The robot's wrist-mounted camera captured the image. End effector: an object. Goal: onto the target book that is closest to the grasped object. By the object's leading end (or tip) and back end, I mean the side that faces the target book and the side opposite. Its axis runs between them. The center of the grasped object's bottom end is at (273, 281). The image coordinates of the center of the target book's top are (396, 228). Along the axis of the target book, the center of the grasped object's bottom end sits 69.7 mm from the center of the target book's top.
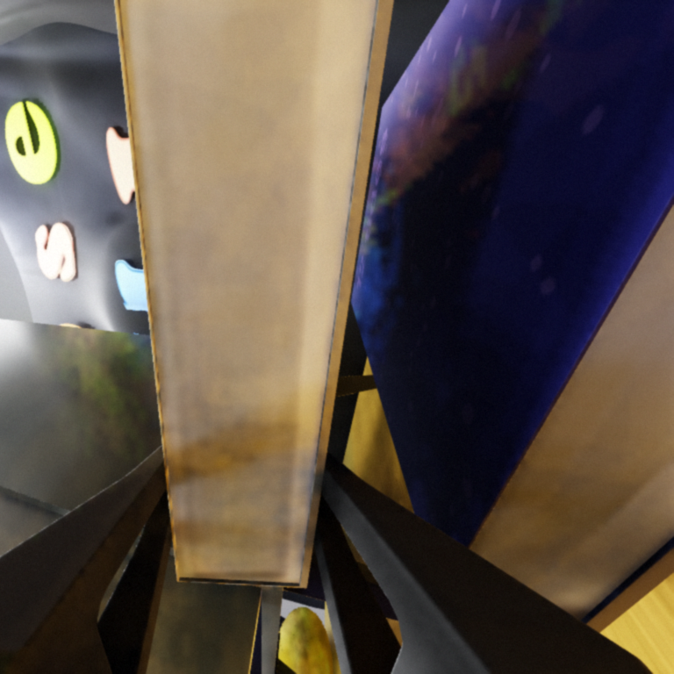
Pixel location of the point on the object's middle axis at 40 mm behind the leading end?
(216, 281)
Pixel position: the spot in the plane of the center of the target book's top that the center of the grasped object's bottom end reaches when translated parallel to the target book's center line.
(386, 285)
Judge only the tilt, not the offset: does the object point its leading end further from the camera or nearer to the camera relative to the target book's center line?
Further
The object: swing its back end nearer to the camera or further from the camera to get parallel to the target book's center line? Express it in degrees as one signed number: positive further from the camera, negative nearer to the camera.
15
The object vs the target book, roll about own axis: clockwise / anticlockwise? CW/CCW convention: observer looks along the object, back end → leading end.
Anticlockwise
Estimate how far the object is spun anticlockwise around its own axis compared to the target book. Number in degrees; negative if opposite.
6
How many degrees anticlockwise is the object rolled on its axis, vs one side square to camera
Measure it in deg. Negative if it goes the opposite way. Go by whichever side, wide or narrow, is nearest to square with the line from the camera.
-8
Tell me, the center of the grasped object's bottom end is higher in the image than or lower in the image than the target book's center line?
Lower
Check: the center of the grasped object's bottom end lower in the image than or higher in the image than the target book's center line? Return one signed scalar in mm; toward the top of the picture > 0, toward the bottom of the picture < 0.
-32.6
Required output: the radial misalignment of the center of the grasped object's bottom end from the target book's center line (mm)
32.6 mm
